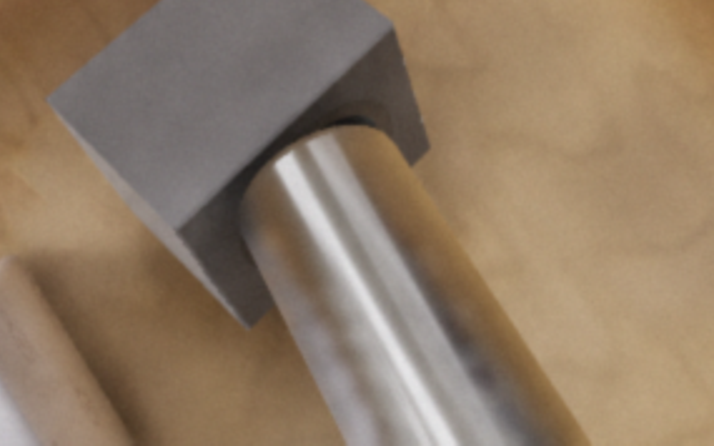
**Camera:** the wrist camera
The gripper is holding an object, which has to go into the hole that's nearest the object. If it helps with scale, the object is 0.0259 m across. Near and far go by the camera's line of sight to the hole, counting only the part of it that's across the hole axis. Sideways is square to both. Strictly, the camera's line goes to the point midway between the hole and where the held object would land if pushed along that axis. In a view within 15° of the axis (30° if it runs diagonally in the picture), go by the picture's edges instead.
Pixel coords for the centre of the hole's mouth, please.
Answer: x=319, y=185
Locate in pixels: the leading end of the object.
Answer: x=315, y=182
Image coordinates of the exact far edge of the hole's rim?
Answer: x=347, y=209
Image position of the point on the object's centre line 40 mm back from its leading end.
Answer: x=448, y=412
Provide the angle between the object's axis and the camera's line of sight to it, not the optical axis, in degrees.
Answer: 56.4°
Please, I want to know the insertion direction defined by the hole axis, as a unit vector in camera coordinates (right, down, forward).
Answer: [-0.70, -0.48, 0.53]
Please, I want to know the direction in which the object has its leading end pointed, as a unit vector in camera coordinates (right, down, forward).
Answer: [-0.46, -0.60, 0.65]
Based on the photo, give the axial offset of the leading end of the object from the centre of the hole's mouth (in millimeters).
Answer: 6.1 mm
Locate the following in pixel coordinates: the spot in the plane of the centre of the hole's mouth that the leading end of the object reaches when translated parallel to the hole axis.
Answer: x=288, y=159
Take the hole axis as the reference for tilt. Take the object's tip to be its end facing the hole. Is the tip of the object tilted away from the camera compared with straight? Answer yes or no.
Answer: yes
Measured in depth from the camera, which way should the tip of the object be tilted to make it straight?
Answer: Toward the camera
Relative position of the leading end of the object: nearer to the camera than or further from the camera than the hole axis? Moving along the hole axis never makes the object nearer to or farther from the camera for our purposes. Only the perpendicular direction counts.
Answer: nearer
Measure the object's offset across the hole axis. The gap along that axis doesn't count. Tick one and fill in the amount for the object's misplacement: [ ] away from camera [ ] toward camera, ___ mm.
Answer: Toward camera, 13.2 mm
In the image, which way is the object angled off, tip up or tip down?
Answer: Tip up
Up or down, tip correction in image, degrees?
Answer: Down 15.1°
